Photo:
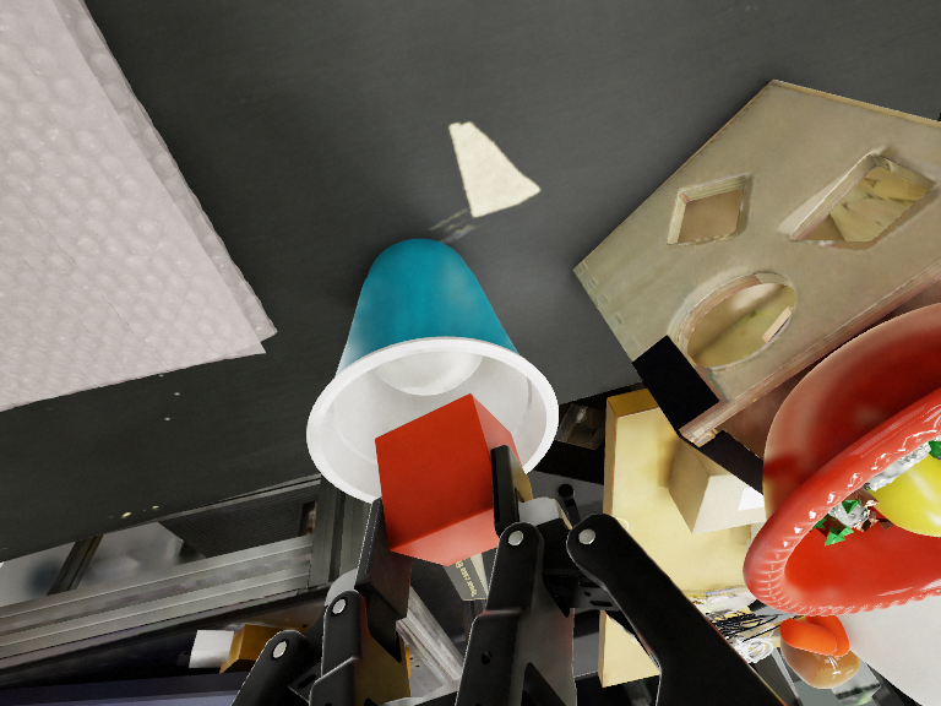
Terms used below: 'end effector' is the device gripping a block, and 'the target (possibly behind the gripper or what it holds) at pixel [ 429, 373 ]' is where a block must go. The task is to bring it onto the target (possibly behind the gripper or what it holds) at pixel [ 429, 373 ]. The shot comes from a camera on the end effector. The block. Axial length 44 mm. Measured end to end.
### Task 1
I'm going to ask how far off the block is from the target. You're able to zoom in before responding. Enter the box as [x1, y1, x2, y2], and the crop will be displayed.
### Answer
[300, 280, 570, 550]
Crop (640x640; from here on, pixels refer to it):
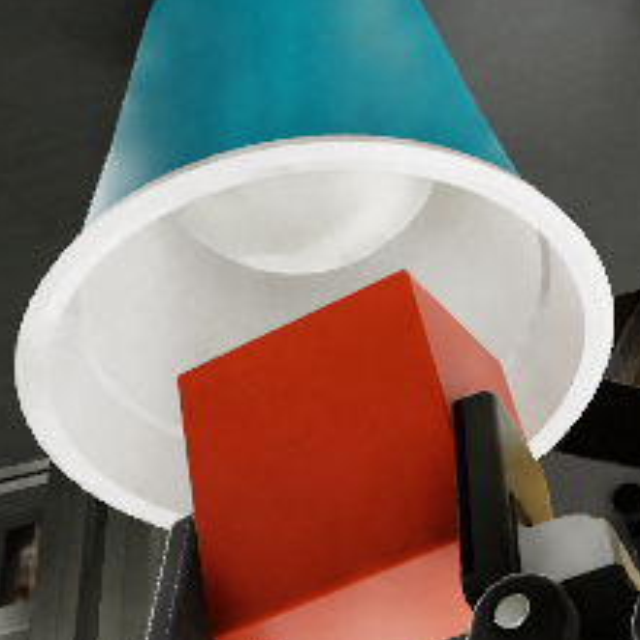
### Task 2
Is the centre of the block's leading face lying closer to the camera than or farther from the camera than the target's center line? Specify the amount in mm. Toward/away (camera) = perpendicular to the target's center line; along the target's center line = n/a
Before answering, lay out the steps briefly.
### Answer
Leading end at (347, 367), target at (307, 221)
Gap along the axis ≈ 35.4 mm
Pushed straight on, it lands at (329, 234)
Its miss has a component of 16.6 px farther from the camera
Scale that way ≈ 3.67 px/mm
Offset = 16.6 / 3.67 = 4.5 mm
Answer: Farther, 4.5 mm
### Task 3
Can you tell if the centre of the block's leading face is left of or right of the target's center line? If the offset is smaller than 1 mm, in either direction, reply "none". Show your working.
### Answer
Leading end at (347, 367), target at (307, 221)
Gap along the axis ≈ 35.4 mm
Pushed straight on, it lands at (329, 234)
Its miss has a component of 20.3 px right
Scale that way ≈ 4.98 px/mm
Offset = 20.3 / 4.98 = 4.1 mm
Answer: Right
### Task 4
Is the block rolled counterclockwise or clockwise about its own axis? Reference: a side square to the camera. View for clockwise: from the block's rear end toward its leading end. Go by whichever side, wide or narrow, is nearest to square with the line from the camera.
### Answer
Counterclockwise
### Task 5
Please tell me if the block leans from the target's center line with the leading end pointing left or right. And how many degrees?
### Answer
Left, 5 degrees
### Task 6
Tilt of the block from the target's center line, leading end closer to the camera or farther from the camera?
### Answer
Closer
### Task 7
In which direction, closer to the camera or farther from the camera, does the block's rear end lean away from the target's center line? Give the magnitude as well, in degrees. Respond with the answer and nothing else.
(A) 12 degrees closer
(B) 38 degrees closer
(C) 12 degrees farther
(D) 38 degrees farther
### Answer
C
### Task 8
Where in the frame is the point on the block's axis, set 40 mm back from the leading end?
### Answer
(400, 589)
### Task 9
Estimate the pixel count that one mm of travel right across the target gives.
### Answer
5.0
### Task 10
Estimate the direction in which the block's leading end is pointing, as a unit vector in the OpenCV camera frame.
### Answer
[-0.24, -0.76, 0.60]
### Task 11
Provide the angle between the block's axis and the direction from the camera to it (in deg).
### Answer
62 degrees
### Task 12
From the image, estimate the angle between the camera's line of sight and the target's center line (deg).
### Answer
42 degrees
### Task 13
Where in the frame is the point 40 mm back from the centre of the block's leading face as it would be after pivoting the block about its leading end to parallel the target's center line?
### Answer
(376, 570)
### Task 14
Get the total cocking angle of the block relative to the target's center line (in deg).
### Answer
13 degrees
